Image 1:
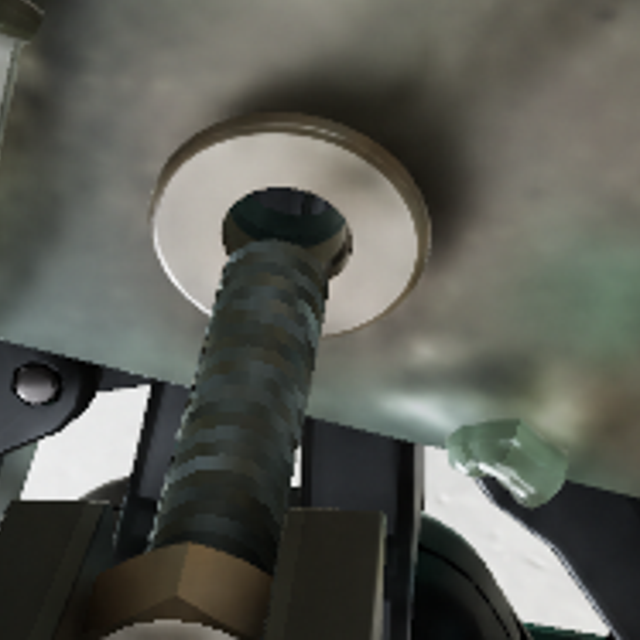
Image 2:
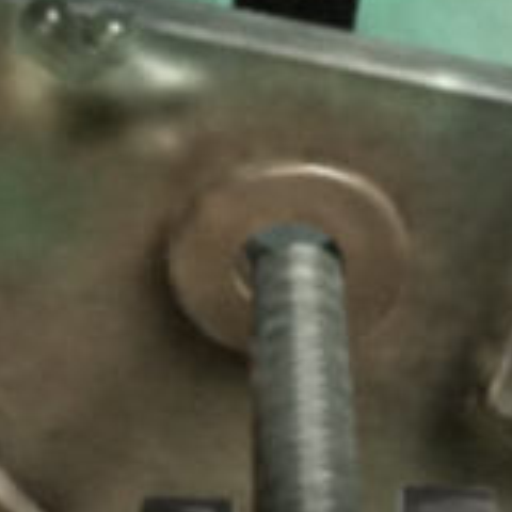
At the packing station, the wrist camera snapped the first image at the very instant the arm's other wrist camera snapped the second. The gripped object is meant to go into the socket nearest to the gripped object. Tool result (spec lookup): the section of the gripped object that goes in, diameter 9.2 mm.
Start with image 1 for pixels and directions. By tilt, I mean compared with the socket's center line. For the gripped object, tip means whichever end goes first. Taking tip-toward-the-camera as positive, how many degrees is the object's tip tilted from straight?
-5 degrees
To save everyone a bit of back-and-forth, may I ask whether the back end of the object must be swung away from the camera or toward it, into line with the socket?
Away
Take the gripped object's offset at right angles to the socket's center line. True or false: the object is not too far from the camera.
False
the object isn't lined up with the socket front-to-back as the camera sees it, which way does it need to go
forward, toward the camera
